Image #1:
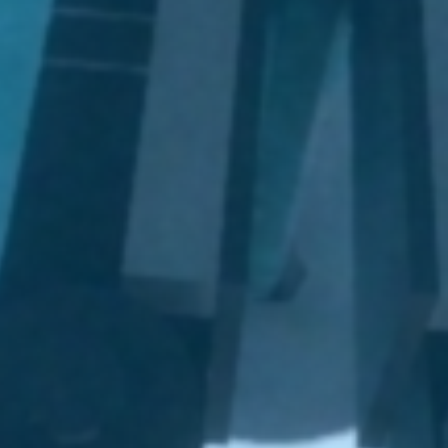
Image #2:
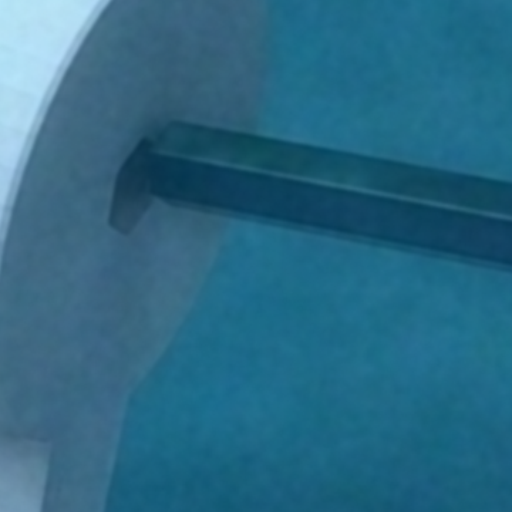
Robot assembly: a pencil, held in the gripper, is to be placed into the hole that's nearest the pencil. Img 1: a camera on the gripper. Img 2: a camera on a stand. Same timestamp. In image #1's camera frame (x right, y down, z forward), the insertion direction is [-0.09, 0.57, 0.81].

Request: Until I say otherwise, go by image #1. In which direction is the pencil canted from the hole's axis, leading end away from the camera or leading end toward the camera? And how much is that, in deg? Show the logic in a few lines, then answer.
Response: Leading end at (252, 272)
50 mm back along its center line: (277, 147)
If it were straight, that would be at (281, 56)
The difference has a component of 84.0 px toward the camera
At about 7.5 px/mm, that's 84.0 / 7.5 = 11.2 mm
Its tail end leans asin(11.2 / 50) = 13° that way, so its leading end points away from the camera
Final answer: Away, 13 degrees

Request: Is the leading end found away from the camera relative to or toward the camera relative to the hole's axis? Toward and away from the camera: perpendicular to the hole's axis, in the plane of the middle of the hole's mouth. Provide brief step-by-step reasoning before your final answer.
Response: Image #1: leading end at (252, 272), hole at (270, 270)
Image #2: leading end at (169, 162), hole at (136, 184)
Let g be the gap along the axis, d the offset away from image #1's camera, and s the offset to the right in image #1
s ≈ -2.5 mm
In image #1 it looks -0.6 mm out along the axis: 0.48 g + 0.88 d + 0.01 s = -0.6
In image #2 it looks 2.1 mm out along the axis: 0.92 g + 0.29 d - 0.27 s = 2.1
Solving: g = 2.1 mm, d = -1.8 mm
Final answer: Toward
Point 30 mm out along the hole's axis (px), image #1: (288, 156)
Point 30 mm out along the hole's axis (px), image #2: (417, 289)
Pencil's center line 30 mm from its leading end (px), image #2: (441, 214)
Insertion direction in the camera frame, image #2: [-0.86, -0.31, 0.40]
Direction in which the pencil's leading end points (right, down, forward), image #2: [-0.82, -0.14, 0.55]
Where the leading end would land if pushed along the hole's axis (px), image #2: (149, 155)
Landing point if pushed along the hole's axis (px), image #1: (251, 279)

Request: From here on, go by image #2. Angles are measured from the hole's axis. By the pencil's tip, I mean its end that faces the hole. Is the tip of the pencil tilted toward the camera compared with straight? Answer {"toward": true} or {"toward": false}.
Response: {"toward": false}
